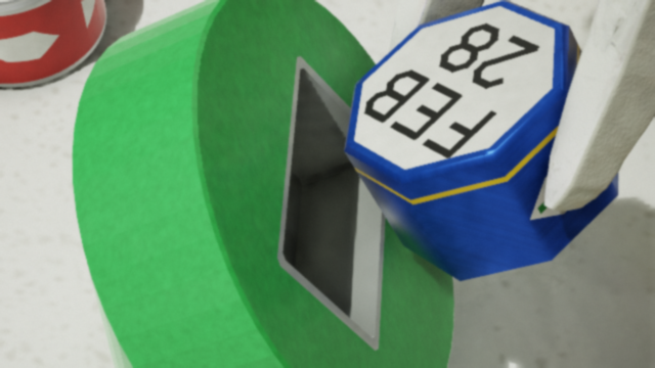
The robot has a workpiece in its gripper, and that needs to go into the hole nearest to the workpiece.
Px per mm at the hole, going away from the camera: 2.0
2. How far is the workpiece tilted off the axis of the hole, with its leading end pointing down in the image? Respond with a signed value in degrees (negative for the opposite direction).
-5
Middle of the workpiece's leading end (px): [379, 166]
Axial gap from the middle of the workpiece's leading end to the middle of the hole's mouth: 3.6 mm
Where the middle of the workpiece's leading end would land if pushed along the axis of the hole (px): [366, 170]
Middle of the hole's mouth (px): [337, 201]
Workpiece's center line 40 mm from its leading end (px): [536, 125]
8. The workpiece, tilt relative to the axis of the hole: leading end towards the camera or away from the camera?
Towards
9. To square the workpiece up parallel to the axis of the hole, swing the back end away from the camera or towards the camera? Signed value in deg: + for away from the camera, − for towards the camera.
-5
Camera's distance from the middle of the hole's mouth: 40.9 cm
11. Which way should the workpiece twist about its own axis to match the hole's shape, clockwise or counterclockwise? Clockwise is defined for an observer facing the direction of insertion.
Counterclockwise
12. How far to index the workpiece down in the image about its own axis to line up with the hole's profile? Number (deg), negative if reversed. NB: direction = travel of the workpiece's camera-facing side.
7
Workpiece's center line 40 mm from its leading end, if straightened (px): [527, 113]
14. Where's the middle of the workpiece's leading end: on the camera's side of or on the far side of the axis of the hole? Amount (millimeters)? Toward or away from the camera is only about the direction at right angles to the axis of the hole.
Far side, 19.3 mm
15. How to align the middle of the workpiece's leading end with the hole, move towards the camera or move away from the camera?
Towards
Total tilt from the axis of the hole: 7°
